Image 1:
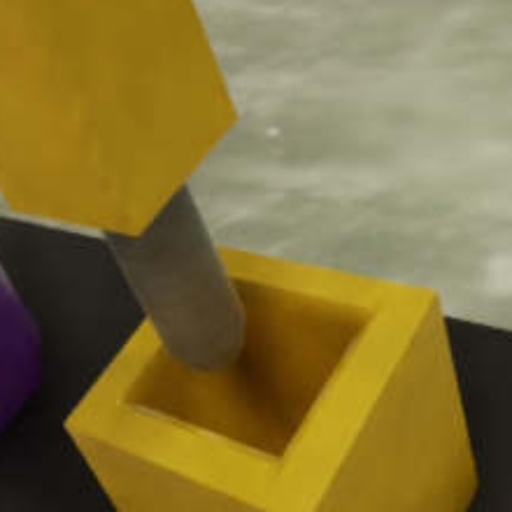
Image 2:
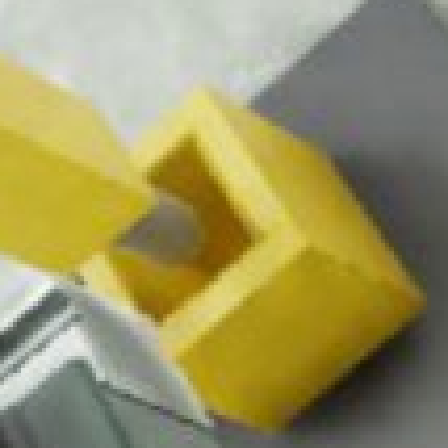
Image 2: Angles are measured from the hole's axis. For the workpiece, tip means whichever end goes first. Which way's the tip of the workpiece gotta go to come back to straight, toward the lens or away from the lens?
Toward

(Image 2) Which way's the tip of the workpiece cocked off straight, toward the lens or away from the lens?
Away

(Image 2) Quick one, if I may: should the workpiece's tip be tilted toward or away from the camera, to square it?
Toward

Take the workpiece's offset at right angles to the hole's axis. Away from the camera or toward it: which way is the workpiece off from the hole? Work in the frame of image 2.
toward
